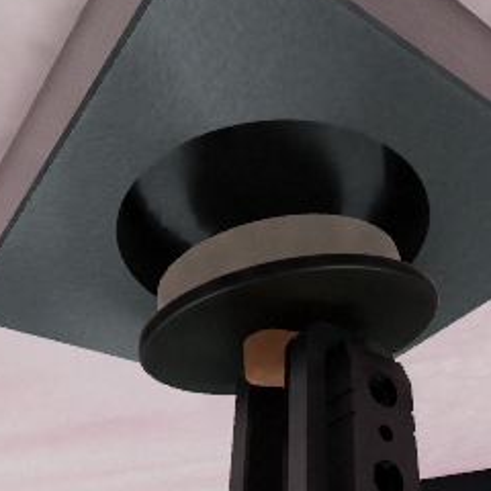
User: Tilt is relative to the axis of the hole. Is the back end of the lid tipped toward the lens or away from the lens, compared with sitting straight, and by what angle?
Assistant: Away from the lens, 9°
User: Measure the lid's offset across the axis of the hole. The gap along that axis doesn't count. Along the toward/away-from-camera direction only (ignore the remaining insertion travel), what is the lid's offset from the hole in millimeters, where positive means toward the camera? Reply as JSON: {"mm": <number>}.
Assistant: {"mm": -7.0}
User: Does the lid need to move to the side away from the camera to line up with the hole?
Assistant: No
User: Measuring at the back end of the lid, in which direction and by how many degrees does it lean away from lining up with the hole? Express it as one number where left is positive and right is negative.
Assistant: -6°
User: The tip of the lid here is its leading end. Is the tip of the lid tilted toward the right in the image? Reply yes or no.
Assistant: no
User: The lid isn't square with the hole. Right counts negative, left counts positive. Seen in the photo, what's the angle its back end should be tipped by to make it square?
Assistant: 6°
